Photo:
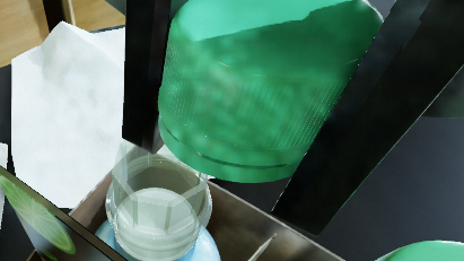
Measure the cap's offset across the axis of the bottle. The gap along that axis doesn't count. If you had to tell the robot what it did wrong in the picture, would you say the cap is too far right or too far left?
I'd say it's too far right.
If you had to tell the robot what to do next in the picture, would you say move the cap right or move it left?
I'd say move it left.
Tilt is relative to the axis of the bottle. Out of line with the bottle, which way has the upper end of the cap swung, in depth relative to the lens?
Away from the lens
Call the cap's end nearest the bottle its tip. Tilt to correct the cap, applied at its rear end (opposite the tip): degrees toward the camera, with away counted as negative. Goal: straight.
10.3°
